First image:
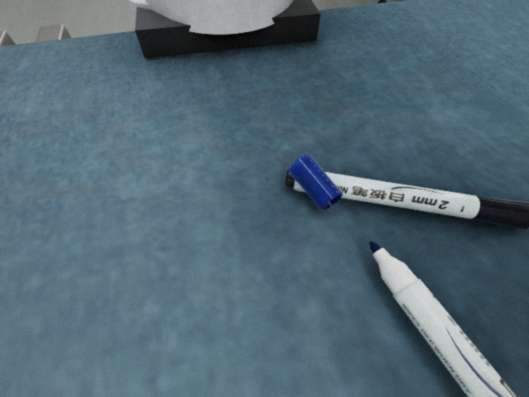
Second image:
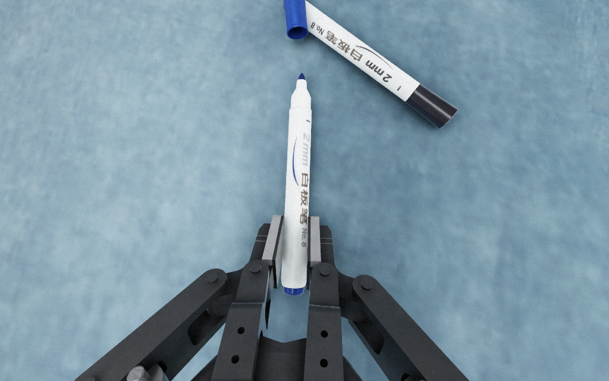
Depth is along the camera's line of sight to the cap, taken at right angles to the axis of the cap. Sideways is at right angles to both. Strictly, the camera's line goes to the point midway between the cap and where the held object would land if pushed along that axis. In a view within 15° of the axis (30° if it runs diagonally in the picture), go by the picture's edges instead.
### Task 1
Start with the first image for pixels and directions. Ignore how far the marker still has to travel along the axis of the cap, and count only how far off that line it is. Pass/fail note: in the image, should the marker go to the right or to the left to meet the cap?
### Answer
To the left
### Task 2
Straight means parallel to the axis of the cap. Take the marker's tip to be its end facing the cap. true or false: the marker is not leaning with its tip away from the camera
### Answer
false
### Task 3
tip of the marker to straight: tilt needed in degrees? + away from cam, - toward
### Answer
-10°
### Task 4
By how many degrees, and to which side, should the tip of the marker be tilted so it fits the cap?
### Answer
3° to the left
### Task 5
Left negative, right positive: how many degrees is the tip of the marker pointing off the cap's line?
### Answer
3°
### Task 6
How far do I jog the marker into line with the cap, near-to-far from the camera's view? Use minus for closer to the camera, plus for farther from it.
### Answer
+2.7 mm
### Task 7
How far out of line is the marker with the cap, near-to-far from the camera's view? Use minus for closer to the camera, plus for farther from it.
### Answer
-2.7 mm
